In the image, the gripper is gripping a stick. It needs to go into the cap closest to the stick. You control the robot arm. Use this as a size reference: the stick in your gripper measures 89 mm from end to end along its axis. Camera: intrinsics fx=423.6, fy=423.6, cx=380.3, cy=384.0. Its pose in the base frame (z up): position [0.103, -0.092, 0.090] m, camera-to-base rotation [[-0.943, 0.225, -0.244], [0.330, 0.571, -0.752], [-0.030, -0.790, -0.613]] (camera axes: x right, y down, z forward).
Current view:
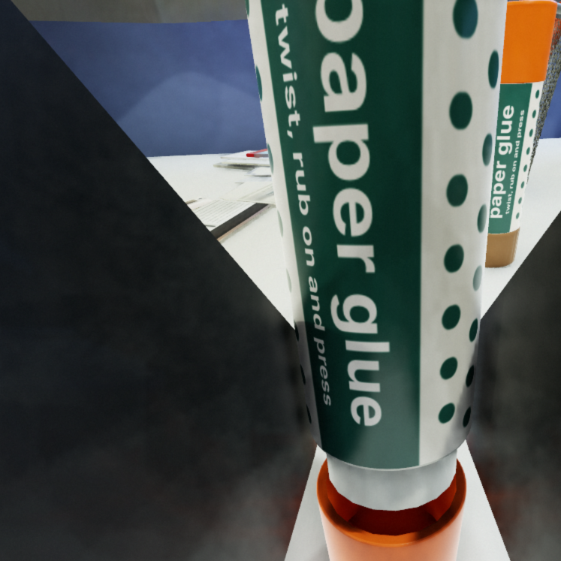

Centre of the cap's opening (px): [391, 477]
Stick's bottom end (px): [391, 462]
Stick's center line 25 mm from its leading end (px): [387, 337]
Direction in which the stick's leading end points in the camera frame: [0.04, 0.86, 0.50]
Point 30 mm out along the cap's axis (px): [387, 345]
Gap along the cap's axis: 4.6 mm
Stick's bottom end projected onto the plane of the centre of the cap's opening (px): [391, 478]
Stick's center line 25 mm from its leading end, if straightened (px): [389, 348]
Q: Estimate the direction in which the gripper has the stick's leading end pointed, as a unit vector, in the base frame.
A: [0.04, 0.13, -0.99]
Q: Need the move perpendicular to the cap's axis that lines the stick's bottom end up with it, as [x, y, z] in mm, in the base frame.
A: [0.1, -0.3, 0.0]
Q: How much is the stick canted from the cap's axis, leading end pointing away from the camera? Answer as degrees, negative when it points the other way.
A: -8
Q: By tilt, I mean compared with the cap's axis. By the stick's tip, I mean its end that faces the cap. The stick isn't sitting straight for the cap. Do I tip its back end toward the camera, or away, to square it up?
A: Toward
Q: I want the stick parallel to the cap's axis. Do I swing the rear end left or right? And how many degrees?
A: 1° right
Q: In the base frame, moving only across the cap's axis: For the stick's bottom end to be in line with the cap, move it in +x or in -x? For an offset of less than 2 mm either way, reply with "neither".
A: neither
